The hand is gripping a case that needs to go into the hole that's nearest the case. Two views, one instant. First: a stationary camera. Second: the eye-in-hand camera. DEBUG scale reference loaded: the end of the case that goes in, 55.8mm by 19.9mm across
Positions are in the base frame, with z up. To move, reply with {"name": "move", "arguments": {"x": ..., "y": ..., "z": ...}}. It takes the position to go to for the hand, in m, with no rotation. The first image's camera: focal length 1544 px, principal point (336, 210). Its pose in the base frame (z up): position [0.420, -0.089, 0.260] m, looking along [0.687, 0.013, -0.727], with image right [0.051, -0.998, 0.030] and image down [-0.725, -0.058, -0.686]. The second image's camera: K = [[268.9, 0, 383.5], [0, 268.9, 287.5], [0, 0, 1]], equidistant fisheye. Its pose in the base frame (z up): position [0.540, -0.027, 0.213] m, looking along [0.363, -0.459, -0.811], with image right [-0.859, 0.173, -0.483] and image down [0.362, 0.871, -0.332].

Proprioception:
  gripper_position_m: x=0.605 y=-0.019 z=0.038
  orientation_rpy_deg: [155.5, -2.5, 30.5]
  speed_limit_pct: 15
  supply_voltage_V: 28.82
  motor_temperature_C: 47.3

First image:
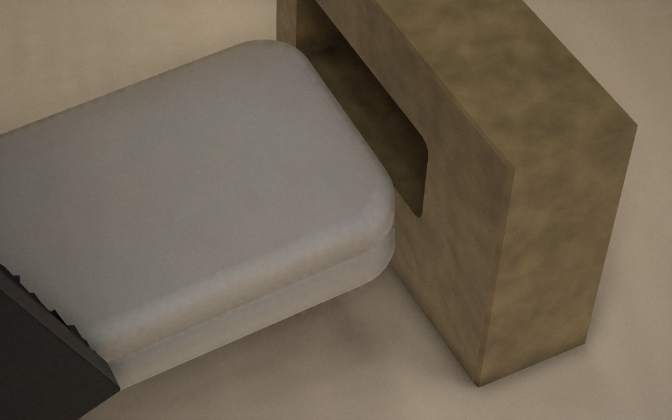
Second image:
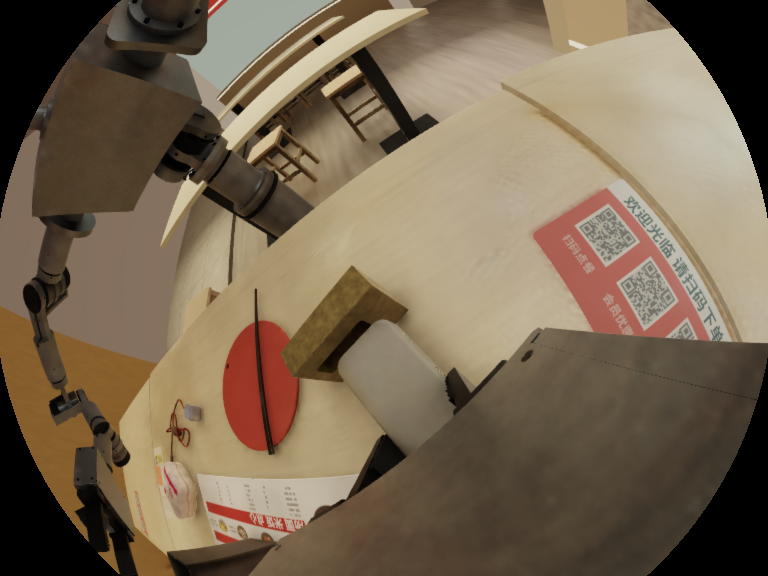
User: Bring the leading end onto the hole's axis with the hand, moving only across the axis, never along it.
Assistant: {"name": "move", "arguments": {"x": 0.620, "y": -0.010, "z": 0.031}}
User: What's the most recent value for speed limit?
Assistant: 15%
